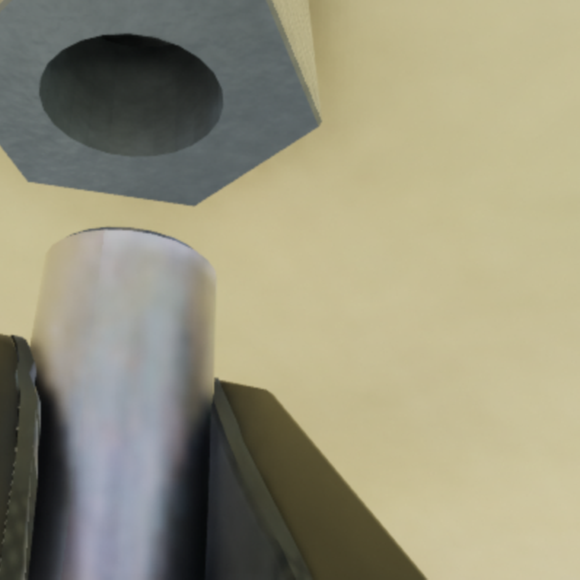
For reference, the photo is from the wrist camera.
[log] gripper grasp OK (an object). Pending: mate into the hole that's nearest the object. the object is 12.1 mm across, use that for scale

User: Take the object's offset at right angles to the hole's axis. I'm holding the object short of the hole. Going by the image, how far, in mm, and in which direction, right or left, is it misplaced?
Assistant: 1.0 mm, right
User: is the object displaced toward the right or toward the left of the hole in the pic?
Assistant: toward the right
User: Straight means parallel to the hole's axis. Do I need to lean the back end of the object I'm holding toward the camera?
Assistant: Yes.
